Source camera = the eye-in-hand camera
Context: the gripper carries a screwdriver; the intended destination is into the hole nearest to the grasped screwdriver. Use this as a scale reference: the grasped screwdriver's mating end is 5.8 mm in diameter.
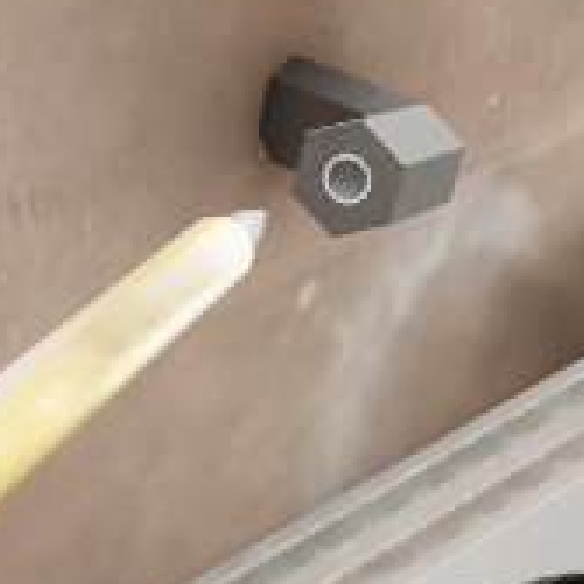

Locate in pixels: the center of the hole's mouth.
[347, 179]
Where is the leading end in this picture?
[260, 216]
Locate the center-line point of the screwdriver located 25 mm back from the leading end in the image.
[220, 249]
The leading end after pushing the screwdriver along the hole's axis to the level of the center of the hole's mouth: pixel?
[337, 191]
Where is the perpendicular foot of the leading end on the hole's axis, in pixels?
[270, 203]
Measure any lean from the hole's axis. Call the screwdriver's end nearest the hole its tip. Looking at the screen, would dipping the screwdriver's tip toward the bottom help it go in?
Yes
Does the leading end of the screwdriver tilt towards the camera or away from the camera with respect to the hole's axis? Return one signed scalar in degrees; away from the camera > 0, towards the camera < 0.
8.9
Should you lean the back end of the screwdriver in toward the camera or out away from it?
away
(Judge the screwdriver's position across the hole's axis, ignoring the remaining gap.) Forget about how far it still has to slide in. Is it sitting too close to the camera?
No
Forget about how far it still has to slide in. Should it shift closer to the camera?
Yes
